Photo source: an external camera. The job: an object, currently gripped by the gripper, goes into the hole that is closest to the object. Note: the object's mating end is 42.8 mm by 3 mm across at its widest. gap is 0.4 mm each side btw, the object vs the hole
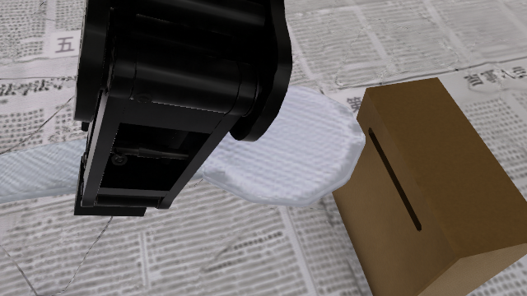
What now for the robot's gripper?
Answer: Shift the object 19 mm toward the bottom of the picture and 7 mm away from the viewer. Then push it straight in.
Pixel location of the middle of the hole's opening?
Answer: (392, 175)
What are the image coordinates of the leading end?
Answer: (359, 124)
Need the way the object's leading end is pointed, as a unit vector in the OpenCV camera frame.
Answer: [0.98, -0.15, 0.15]
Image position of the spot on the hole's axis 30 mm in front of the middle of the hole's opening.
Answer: (311, 190)
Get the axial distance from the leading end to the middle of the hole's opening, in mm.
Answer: 12
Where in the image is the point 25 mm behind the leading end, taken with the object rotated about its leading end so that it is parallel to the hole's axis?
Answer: (286, 136)
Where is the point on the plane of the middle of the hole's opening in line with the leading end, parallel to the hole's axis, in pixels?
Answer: (391, 119)
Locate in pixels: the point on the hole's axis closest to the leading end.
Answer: (361, 180)
